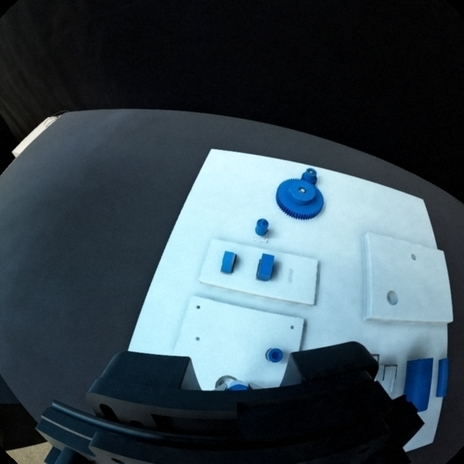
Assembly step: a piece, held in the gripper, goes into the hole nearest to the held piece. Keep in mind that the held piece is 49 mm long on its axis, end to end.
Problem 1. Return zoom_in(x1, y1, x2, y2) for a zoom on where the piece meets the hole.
zoom_in(180, 330, 280, 430)
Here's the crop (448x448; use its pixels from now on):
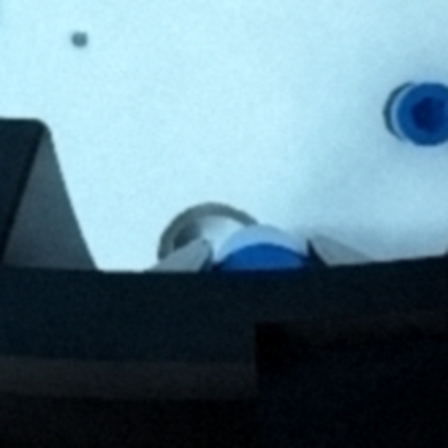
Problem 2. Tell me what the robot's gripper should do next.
Swing the piece's rear end 4 deg down in the image, pivoting on its leading end. Shift the piece 8.6 mm left and 1.0 mm down in the image. Then slide it straight in.
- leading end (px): (260, 264)
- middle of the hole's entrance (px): (214, 255)
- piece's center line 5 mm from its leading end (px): (260, 266)
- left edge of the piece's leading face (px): (216, 264)
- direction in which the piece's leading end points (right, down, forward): [0.02, 0.58, 0.81]
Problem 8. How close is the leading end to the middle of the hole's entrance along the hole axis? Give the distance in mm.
Unclear from nearly end-on: about 0 to 19 mm. A side view would settle it.
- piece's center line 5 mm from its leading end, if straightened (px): (260, 268)
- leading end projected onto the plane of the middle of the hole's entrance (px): (259, 251)
